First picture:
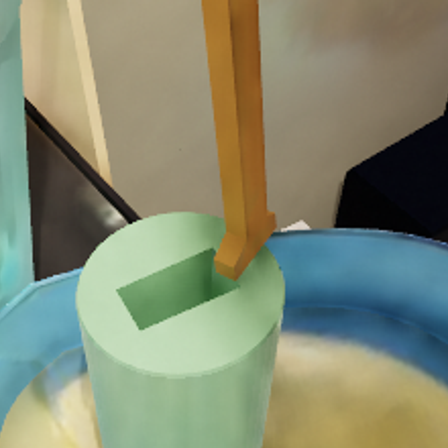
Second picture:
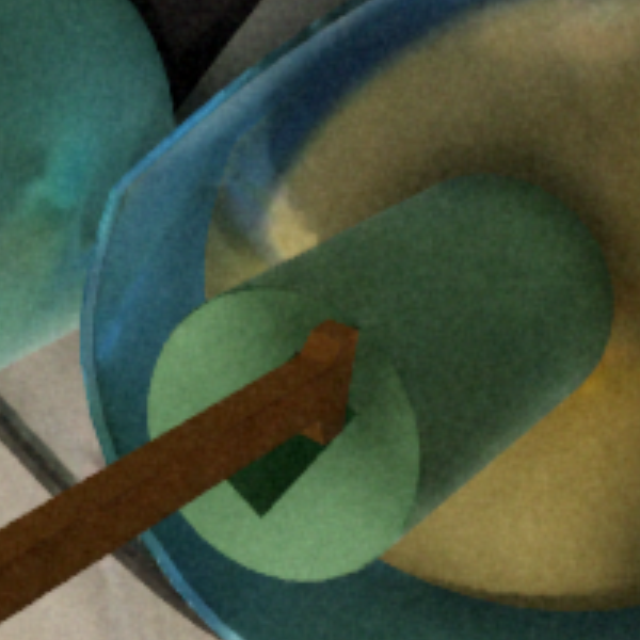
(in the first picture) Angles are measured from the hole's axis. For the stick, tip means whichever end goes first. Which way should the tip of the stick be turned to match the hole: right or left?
Left

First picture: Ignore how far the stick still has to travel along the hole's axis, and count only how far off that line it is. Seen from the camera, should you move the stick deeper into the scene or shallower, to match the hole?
Shallower

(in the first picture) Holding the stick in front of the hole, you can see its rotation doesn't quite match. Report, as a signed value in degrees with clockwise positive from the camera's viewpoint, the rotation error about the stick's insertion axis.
-29.0 degrees

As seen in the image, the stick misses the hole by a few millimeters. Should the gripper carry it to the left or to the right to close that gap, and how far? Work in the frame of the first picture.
To the left, 8.8 mm
